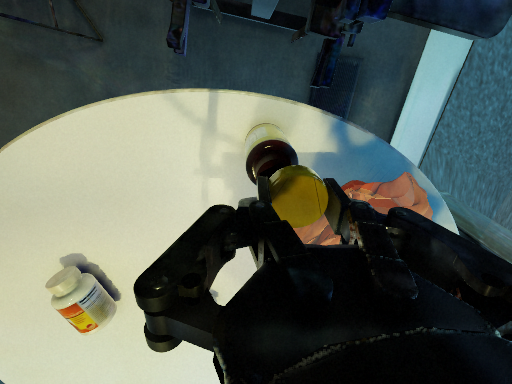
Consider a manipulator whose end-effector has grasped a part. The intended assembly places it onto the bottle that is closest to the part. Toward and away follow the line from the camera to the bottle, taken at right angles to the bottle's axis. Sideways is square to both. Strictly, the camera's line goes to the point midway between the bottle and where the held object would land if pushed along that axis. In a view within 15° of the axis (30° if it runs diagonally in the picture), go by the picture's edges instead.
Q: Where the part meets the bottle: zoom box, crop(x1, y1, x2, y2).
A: crop(240, 130, 350, 240)
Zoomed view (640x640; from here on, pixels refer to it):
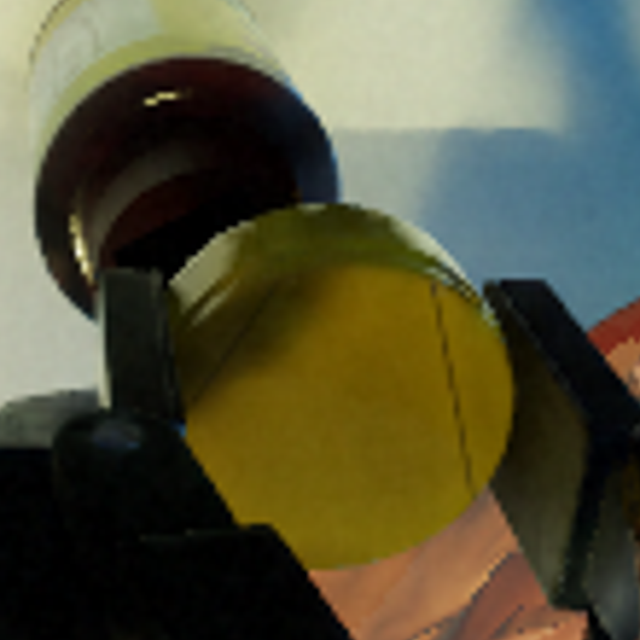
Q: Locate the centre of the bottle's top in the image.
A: x=209, y=278
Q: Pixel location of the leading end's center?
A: x=311, y=360
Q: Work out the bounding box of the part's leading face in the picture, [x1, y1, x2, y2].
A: [144, 203, 478, 500]
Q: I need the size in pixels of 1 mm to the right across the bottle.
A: 7.0
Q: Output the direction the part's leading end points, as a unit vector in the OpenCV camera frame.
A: [-0.04, -0.47, 0.88]
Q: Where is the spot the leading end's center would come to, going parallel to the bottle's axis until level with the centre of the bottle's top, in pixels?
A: x=263, y=243
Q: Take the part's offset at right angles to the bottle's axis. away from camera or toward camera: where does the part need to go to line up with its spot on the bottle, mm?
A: away from camera, 2.2 mm
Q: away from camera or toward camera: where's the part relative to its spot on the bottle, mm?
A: toward camera, 2.2 mm
